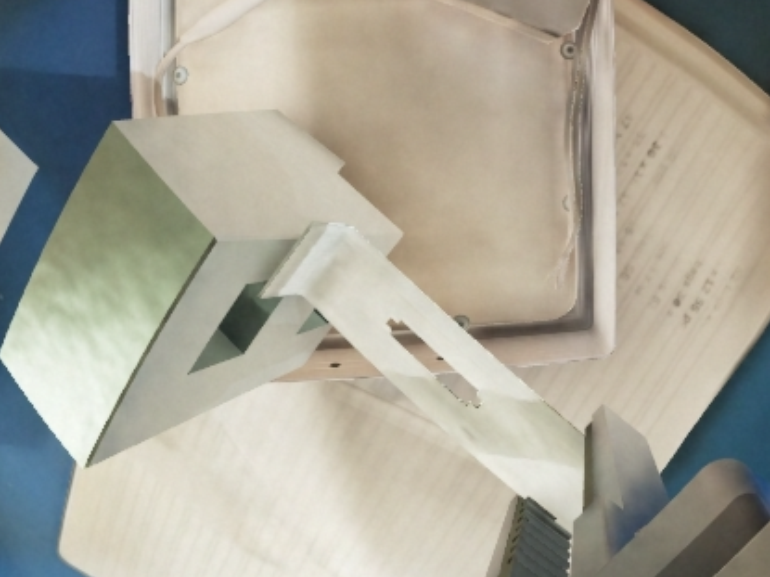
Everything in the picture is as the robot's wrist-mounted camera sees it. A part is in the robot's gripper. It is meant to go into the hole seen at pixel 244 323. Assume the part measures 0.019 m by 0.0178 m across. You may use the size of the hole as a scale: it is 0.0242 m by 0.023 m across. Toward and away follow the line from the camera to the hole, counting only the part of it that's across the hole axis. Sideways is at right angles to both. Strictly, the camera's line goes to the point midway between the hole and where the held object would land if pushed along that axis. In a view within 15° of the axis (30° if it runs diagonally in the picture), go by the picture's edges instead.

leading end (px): (305,258)
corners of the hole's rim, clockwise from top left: (246,284), (299,275), (243,354), (187,374)
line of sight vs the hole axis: 72 degrees
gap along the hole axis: 2.0 mm
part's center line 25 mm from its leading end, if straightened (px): (395,341)
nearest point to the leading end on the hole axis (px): (250,329)
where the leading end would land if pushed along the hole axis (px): (298,252)

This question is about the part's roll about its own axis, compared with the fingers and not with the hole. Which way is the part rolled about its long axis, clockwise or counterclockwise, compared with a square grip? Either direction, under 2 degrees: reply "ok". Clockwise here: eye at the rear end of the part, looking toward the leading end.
ok

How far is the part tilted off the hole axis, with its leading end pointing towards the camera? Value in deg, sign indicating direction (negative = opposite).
-3

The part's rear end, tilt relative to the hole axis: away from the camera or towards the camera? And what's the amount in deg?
3 degrees towards

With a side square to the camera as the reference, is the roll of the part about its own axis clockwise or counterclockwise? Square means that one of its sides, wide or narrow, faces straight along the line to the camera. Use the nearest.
counterclockwise

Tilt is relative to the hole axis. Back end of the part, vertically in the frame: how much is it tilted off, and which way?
2°, down

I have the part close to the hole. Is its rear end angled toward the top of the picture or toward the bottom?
Bottom
